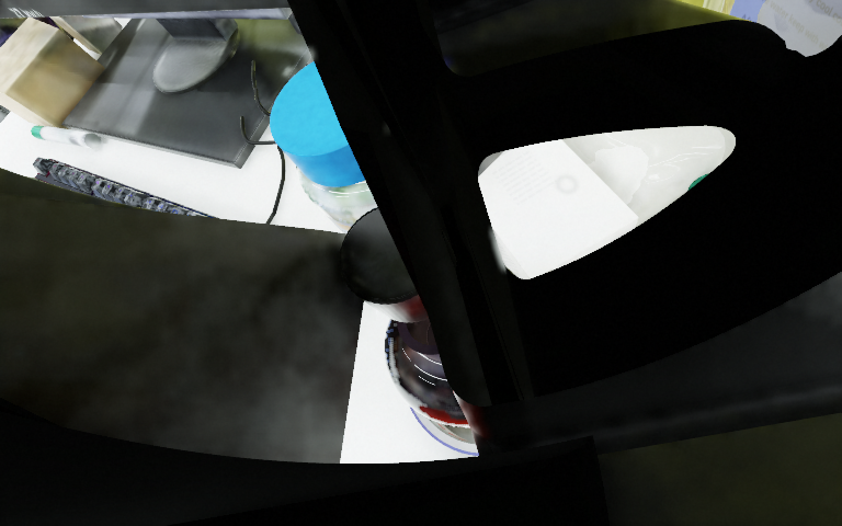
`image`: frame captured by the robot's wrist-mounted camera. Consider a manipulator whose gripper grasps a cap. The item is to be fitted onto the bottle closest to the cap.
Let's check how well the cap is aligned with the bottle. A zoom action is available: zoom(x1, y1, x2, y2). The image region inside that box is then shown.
zoom(330, 180, 530, 380)
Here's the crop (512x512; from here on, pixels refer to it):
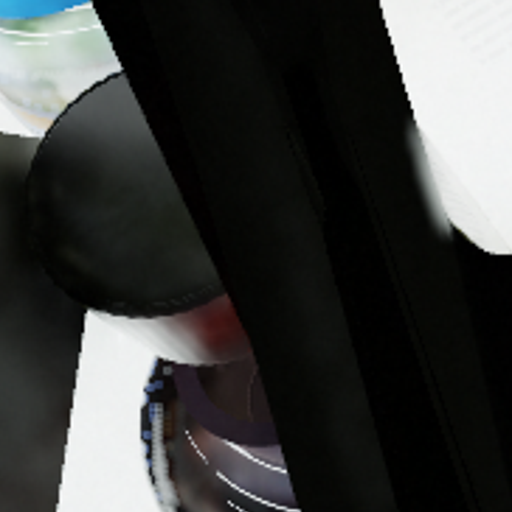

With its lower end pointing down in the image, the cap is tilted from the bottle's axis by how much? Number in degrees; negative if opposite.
-3

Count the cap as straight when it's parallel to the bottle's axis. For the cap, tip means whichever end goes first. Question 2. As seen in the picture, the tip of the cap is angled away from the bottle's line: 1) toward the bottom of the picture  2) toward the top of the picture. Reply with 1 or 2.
2

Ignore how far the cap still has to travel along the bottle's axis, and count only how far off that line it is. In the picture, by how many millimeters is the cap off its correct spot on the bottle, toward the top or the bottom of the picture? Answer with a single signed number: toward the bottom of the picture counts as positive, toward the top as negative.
-9.2 mm

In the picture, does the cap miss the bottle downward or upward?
It misses upward in the picture.
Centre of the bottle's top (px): (263,350)
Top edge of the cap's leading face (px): (211,137)
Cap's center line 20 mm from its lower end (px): (154,177)
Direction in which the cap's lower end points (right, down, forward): [0.24, 0.35, 0.90]
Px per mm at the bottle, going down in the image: 8.4
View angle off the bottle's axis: 22°

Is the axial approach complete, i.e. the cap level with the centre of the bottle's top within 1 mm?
No
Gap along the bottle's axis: 10.4 mm
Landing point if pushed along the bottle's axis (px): (238,278)
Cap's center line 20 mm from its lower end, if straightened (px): (147,169)
